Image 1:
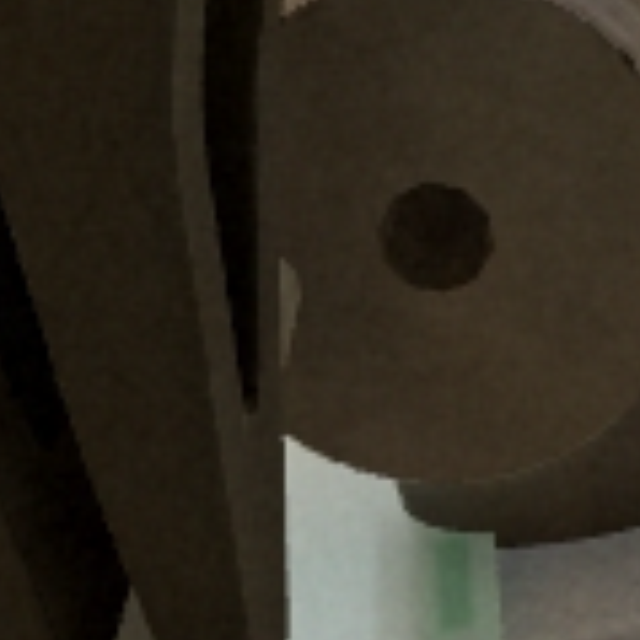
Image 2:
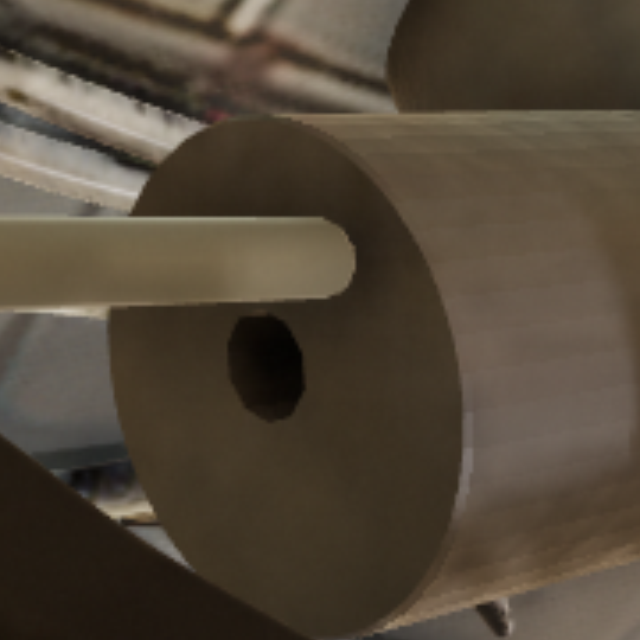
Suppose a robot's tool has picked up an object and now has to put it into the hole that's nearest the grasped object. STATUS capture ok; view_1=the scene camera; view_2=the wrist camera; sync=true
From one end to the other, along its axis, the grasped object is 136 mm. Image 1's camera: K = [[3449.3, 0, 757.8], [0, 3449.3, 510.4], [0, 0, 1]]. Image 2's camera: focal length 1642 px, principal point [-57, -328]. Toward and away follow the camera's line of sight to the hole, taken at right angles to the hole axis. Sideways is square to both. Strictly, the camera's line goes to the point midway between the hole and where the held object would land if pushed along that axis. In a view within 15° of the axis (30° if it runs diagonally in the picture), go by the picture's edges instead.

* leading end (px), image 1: [261, 284]
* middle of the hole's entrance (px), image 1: [435, 237]
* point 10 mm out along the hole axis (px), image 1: [426, 278]
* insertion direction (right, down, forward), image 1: [-0.03, -0.34, 0.94]
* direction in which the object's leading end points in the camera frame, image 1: [-0.04, -0.40, 0.92]
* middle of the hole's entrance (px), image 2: [265, 365]
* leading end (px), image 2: [331, 257]
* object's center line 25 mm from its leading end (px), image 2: [49, 262]
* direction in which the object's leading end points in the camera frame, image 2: [0.84, 0.17, 0.52]
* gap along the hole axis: 1.9 mm
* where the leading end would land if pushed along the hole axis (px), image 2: [349, 256]
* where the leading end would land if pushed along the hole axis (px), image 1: [264, 276]

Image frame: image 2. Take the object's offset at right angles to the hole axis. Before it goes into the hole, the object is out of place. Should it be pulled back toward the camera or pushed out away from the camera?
Pushed out

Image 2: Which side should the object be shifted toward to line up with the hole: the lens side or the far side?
the far side

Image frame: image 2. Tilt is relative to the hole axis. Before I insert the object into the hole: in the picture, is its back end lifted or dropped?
Lifted

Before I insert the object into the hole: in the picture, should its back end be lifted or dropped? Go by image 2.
Dropped

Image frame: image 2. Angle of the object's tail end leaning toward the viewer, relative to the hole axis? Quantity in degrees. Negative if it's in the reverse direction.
-2

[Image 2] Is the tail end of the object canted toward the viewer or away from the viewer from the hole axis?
away
